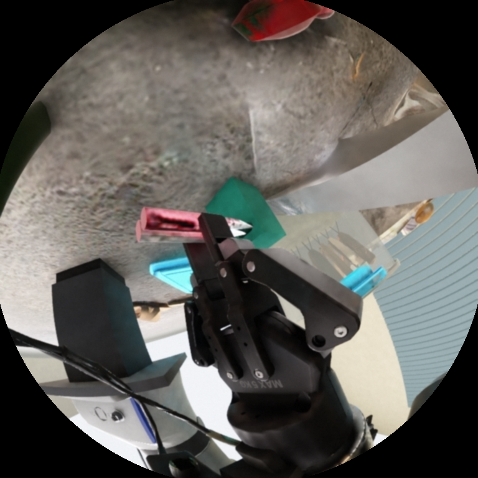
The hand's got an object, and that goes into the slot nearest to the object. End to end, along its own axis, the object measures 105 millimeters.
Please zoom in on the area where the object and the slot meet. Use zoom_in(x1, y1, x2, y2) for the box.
zoom_in(180, 160, 300, 280)
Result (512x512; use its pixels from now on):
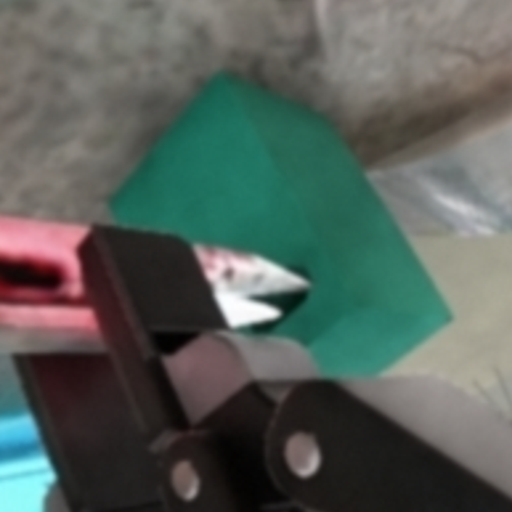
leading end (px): (295, 300)
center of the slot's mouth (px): (278, 300)
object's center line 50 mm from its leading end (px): (128, 286)
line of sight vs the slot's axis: 39 deg
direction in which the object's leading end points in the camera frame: [0.65, 0.01, 0.76]
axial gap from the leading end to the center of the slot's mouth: 3.4 mm
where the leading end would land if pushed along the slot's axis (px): (304, 300)
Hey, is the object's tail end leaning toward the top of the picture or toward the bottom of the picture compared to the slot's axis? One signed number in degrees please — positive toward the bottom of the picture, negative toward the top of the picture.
1
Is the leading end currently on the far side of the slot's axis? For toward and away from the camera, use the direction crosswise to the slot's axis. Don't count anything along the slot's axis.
no
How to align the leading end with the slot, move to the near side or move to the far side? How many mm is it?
far side, 7.9 mm
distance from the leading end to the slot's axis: 7.9 mm
